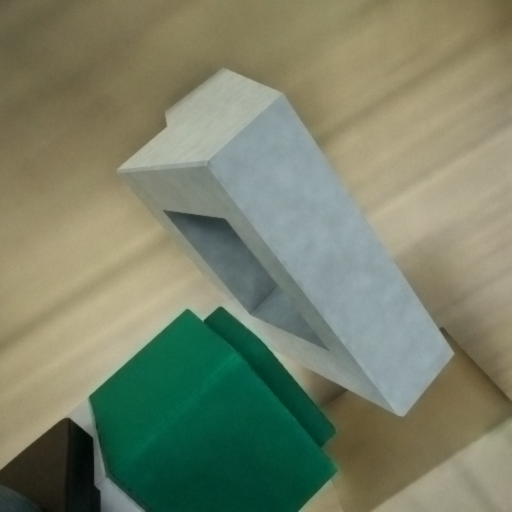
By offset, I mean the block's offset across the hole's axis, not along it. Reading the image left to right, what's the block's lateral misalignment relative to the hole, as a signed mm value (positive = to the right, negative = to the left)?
+18 mm
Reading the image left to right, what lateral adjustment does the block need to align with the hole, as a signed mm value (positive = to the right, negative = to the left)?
-18 mm
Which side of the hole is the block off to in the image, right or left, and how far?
Right, 18 mm
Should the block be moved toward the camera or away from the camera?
away from the camera
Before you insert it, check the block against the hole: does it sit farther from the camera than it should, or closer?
Closer
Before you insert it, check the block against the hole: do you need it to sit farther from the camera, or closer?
Farther
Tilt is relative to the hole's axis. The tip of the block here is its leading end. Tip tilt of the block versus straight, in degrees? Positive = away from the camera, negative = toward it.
-6°
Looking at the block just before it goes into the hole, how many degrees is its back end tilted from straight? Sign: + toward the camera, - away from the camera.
-6°
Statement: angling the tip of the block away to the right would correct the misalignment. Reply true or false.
false
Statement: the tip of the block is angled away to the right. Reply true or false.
true
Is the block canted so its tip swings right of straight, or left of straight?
Right
